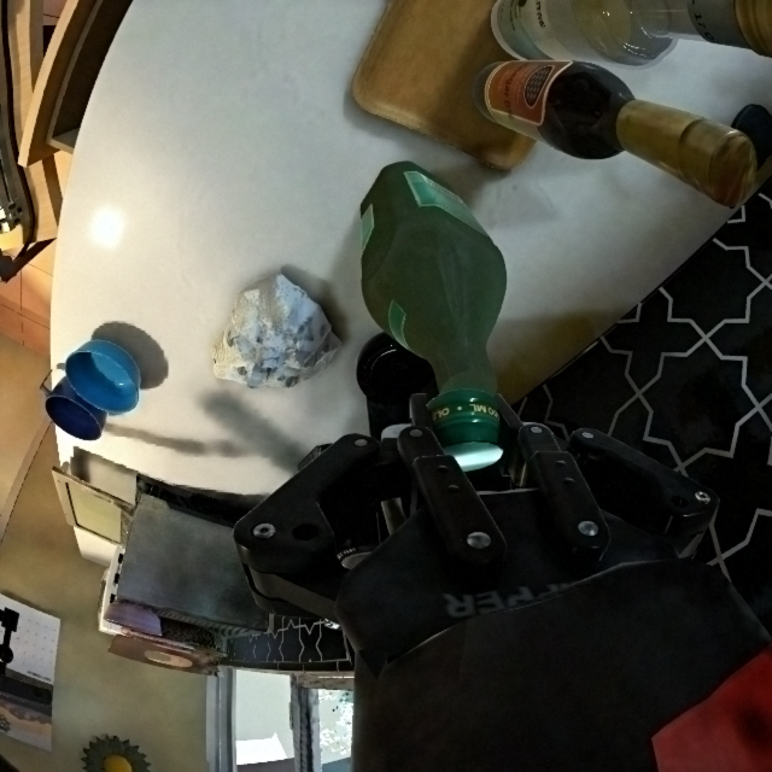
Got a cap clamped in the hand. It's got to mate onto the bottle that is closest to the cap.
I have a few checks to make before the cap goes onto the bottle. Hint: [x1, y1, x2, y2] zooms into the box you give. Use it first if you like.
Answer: [380, 330, 530, 480]
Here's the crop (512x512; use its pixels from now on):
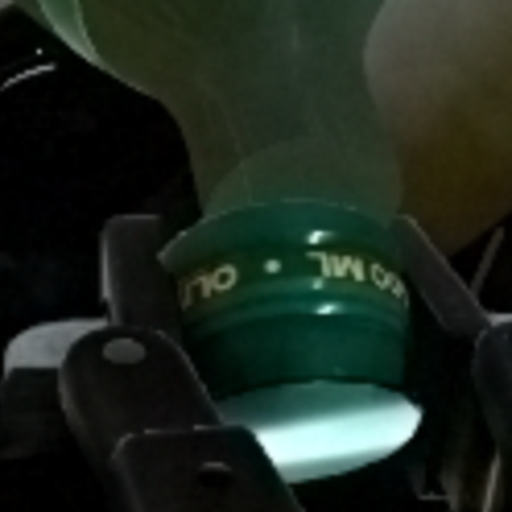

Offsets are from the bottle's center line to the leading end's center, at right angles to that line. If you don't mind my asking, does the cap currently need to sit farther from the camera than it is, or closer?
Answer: closer

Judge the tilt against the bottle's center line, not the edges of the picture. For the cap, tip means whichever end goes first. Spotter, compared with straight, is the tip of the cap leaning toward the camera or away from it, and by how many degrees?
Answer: Toward the camera, 8°

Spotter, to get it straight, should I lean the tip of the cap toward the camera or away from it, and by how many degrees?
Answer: Away from the camera, 8°

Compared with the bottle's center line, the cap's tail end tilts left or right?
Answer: Left

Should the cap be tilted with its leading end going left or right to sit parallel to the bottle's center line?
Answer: Left
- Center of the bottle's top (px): (304, 207)
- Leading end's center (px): (275, 264)
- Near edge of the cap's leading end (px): (253, 197)
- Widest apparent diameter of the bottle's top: 204 px
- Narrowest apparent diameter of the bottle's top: 132 px
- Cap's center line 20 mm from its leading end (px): (293, 412)
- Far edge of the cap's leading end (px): (293, 321)
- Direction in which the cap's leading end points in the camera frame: [0.00, -0.82, 0.57]
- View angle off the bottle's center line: 50°
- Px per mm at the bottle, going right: 8.1
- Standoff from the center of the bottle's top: 4.5 mm
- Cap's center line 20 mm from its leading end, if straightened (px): (308, 397)
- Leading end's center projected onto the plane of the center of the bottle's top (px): (268, 237)
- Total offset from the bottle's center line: 6.5 mm
